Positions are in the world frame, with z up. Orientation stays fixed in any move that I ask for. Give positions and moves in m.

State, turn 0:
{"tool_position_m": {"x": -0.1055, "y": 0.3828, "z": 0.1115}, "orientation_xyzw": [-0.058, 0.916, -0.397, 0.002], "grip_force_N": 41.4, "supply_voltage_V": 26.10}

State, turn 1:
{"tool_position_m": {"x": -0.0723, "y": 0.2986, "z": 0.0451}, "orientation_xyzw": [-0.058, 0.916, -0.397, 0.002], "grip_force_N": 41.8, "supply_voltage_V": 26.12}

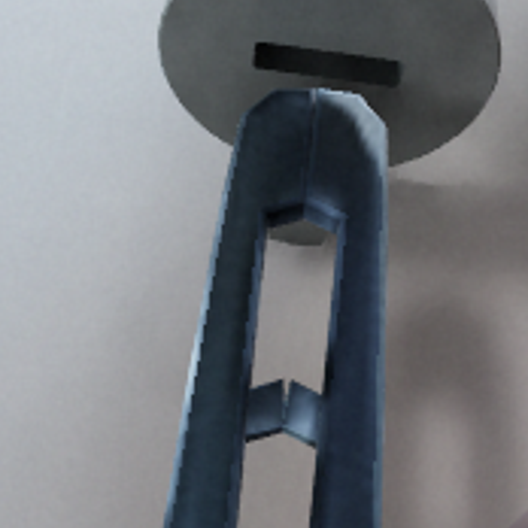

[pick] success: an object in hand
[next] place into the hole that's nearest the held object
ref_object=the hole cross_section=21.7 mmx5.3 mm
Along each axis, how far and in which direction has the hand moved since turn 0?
{"x": 0.0332, "y": -0.0842, "z": -0.0664}

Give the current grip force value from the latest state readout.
41.8 N

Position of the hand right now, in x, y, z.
{"x": -0.0723, "y": 0.2986, "z": 0.0451}
